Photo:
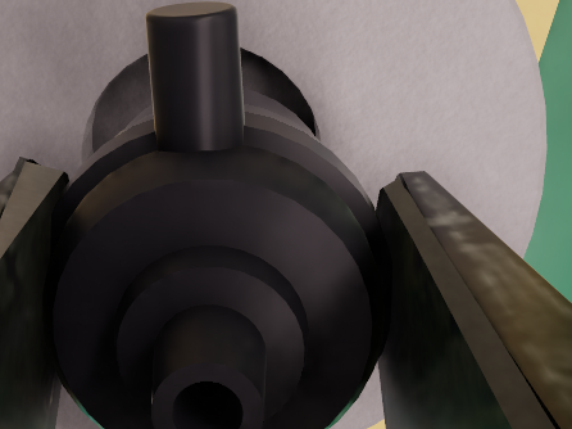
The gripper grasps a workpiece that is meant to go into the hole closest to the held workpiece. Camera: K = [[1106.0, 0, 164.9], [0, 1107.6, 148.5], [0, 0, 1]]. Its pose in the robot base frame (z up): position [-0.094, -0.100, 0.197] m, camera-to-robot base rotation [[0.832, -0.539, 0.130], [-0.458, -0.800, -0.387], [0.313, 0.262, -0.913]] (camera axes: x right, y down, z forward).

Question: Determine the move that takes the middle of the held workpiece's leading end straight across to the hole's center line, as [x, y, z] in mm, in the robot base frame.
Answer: [0.2, 4.2, -0.9]
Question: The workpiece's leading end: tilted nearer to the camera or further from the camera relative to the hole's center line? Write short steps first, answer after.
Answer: If it were straight, the workpiece would be seen about 16° from end-on
It's seen about 20° from end-on
Its tail end leans 20 - 16 = 4° further from the camera, so its leading end points nearer to the camera
Answer: Nearer
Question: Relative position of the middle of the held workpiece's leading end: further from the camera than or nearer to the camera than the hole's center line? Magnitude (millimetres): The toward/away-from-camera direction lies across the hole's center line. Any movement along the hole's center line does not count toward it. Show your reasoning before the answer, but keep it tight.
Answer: Leading end at (216, 197), hole at (201, 161)
Gap along the axis ≈ 3.3 mm
Pushed straight in, it lands at (217, 190)
Its miss has a component of 27.9 px further from the camera
Scale that way ≈ 7.71 px/mm
Offset = 27.9 / 7.71 = 3.6 mm
Answer: 3.6 mm further
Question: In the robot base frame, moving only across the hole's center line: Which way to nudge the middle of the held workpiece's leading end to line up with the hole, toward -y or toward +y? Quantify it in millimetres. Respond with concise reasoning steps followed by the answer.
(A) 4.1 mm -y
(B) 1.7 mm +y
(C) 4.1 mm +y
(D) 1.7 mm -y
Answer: Move to the right ≈ -2.2 mm, along [0.79, -0.49, 0.37]
Move further from the camera ≈ -3.6 mm, along [-0.54, -0.84, 0.02]
y: -2.2 × -0.49 + -3.6 × -0.84 = 4.1 mm
Answer: C
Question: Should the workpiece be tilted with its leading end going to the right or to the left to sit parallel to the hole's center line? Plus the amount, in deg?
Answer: 0 degrees
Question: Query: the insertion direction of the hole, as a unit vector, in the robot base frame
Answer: [0.30, -0.21, -0.93]
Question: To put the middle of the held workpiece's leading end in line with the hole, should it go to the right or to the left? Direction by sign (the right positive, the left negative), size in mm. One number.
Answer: -2.2
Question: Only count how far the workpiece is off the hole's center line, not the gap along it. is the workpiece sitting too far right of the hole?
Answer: yes
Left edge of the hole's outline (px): (81, 153)
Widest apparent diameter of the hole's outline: 241 px
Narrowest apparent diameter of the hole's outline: 232 px
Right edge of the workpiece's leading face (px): (333, 205)
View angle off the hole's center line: 14 degrees
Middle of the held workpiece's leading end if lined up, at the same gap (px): (200, 168)
